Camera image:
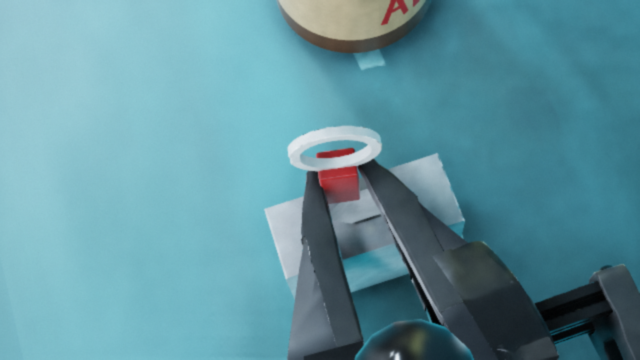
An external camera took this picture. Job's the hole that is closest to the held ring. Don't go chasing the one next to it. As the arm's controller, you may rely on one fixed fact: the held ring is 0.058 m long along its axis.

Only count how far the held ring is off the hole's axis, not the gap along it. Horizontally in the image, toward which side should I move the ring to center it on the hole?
The right.
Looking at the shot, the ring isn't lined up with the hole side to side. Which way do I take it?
Right
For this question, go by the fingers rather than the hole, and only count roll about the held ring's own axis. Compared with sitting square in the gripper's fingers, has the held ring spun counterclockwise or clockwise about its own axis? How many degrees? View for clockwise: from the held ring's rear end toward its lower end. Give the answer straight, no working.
Clockwise, 12°
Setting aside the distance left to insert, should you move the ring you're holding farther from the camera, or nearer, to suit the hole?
Nearer
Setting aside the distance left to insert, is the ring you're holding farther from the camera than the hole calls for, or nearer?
Farther
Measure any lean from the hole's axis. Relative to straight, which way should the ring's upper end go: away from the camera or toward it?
Its upper end should go away from the camera.
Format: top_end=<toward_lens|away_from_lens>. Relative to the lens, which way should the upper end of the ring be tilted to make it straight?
top_end=away_from_lens
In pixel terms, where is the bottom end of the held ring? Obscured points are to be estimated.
(341, 189)
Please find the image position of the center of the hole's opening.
(367, 204)
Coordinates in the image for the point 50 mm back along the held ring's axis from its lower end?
(333, 140)
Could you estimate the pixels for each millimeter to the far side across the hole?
2.5
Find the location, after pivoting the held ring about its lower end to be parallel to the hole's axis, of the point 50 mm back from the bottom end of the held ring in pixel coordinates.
(333, 137)
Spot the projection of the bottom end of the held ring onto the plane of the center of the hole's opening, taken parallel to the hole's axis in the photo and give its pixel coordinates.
(341, 191)
